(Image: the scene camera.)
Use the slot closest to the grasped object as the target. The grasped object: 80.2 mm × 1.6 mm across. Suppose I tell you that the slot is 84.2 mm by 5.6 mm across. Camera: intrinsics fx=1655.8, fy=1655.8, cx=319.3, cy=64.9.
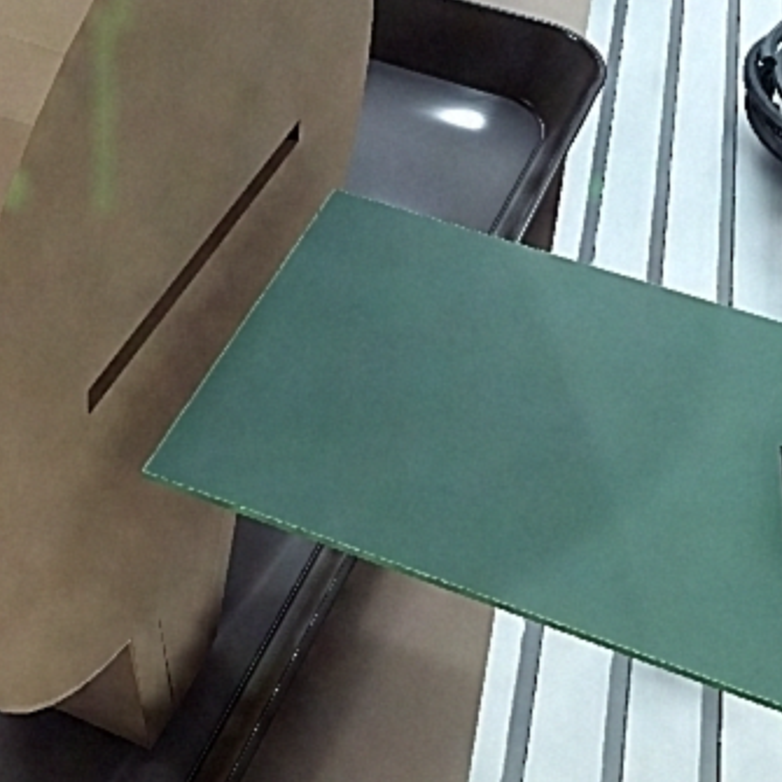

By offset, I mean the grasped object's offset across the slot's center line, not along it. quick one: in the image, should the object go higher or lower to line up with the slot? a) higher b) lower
a

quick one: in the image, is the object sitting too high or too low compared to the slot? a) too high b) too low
b

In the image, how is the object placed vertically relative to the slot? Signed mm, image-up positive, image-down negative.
-8.6 mm
